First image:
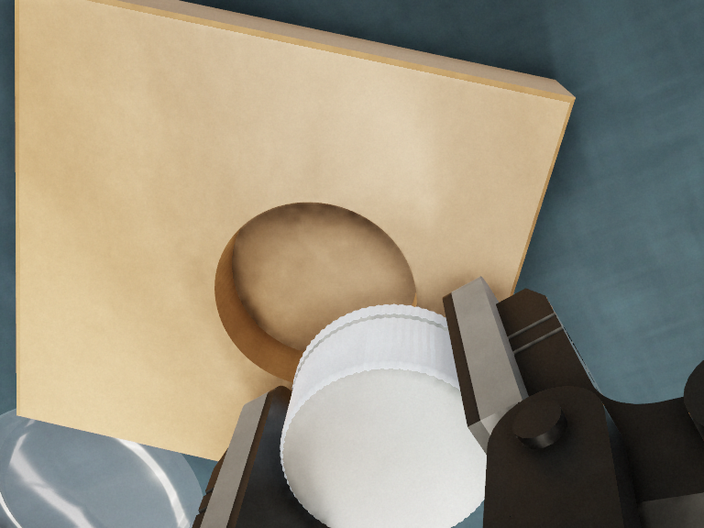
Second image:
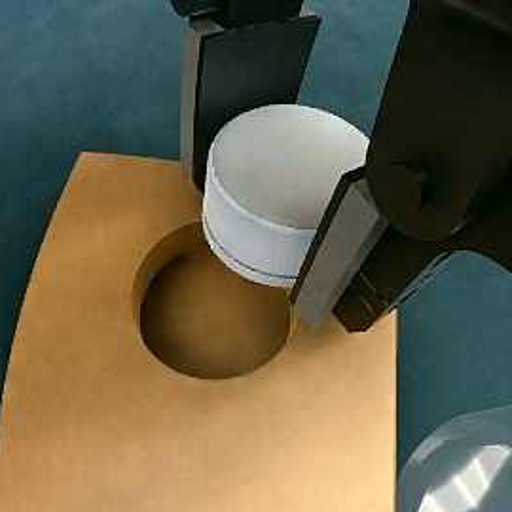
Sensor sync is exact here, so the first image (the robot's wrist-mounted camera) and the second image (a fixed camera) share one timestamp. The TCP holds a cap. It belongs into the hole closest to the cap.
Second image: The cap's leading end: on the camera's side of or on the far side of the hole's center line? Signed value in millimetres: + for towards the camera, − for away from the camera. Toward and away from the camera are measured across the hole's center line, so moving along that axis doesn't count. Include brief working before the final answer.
The second image: leading end at (282, 218), hole at (216, 293)
The first image: leading end at (392, 391), hole at (314, 299)
Let g be the gap along the axis, d the offset away from the second image's camera, and s the offset to the right in the second image
s ≈ 9.9 mm
In the second image it looks 15.7 mm out along the axis: 0.4 g + 0.91 d - 0.13 s = 15.7
In the first image it looks 9.7 mm out along the axis: 0.46 g - 0.1 d + 0.88 s = 9.7
Solving: g = 5.7 mm, d = 16.2 mm
Final answer: -16.2
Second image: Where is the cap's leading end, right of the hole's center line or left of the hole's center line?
Right
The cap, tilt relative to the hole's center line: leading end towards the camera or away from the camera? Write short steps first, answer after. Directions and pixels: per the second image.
If it were straight, the cap would be seen about 35° from end-on
It's seen about 39° from end-on
Its back end leans 39 - 35 = 4° away from the camera, so its leading end points towards the camera
Final answer: Towards
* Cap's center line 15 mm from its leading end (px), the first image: (394, 449)
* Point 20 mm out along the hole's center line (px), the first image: (291, 360)
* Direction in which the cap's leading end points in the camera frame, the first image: [0.04, -0.39, 0.92]
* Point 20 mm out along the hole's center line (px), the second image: (219, 240)
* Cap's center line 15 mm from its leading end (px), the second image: (299, 167)
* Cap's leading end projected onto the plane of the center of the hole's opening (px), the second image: (277, 233)
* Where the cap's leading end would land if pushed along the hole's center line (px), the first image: (394, 372)
